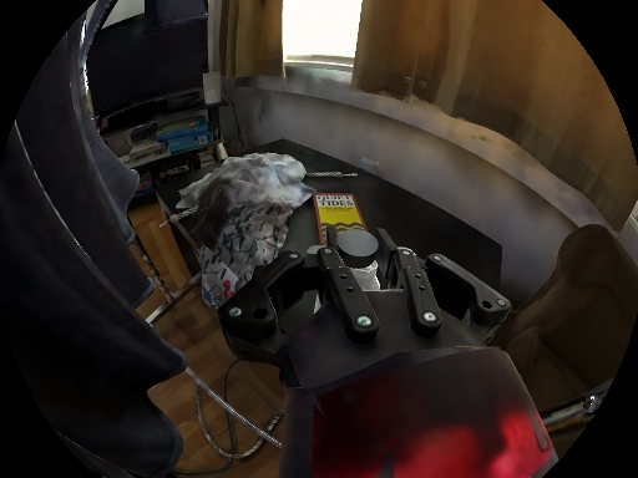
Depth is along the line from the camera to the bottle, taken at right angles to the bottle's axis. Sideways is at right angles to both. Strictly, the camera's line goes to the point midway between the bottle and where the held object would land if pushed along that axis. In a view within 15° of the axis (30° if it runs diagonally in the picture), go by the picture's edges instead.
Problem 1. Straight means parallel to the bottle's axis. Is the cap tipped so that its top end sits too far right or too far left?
left

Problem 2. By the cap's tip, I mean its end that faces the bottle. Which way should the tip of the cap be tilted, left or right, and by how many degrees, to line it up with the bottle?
Left, 5 degrees

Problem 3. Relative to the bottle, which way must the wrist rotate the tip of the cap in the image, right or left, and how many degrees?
Left, 5 degrees

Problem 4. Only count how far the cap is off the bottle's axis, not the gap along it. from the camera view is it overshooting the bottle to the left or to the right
to the left

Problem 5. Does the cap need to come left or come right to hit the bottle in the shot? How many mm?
Right, 7 mm

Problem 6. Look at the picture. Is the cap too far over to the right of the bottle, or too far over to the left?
left
